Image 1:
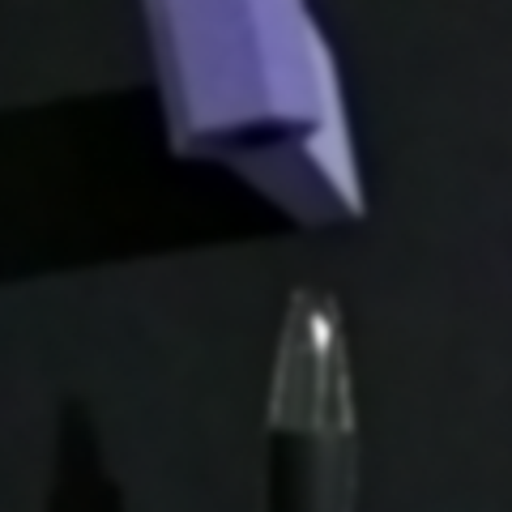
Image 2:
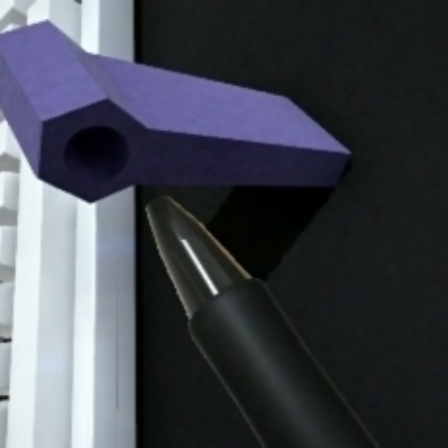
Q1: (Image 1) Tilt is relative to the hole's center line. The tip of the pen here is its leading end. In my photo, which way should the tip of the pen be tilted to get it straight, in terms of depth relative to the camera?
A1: Away from the camera

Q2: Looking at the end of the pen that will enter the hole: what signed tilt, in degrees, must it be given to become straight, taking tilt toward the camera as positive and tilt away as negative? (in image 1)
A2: -11.1°

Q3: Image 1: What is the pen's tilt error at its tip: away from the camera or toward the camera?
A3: The tip is off by 11.1° toward the camera.

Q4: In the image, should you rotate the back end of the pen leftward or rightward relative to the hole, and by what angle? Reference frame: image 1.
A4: Rightward, 10.2°

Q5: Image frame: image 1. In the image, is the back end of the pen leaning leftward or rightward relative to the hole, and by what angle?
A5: Leftward, 10.2°

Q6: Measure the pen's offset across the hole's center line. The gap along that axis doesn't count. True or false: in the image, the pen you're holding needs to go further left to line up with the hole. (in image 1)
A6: True
